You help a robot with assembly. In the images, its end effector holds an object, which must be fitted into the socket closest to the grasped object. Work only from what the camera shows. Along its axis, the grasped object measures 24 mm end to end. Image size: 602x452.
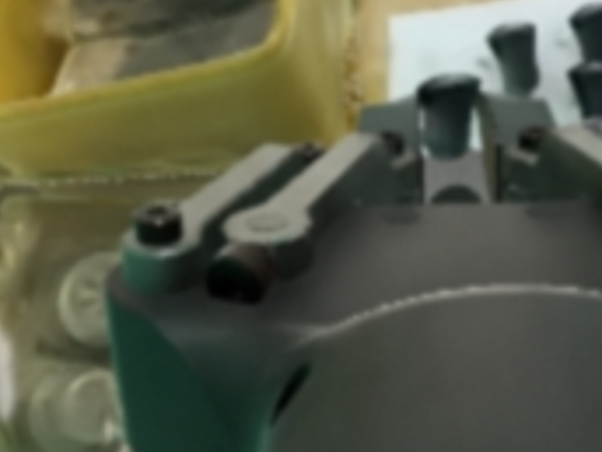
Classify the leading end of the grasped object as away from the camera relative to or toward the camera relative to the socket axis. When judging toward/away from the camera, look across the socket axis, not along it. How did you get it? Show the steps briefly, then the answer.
Lower end at (446, 141), socket at (454, 207)
Gap along the axis ≈ 20.6 mm
Pushed straight in, it lands at (463, 184)
Its miss has a component of 18.6 px away from the camera
Scale that way ≈ 3.44 px/mm
Offset = 18.6 / 3.44 = 5.4 mm
Answer: away
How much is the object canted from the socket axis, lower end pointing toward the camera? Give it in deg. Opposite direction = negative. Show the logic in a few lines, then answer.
Lower end at (446, 141)
20 mm back along its center line: (448, 92)
If it were straight, that would be at (428, 93)
The difference has a component of 4.9 px toward the camera
At about 3.68 px/mm, that's 4.9 / 3.68 = 1.3 mm
Its back end leans asin(1.3 / 20) = 4° that way, so its lower end points away from the camera
Answer: -4
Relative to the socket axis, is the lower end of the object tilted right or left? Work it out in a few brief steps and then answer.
Lower end at (446, 141)
20 mm back along its center line: (448, 92)
If it were straight, that would be at (428, 93)
The difference has a component of 18.9 px right
At about 4.6 px/mm, that's 18.9 / 4.6 = 4.1 mm
Its back end leans asin(4.1 / 20) = 12° that way, so its lower end points left
Answer: left
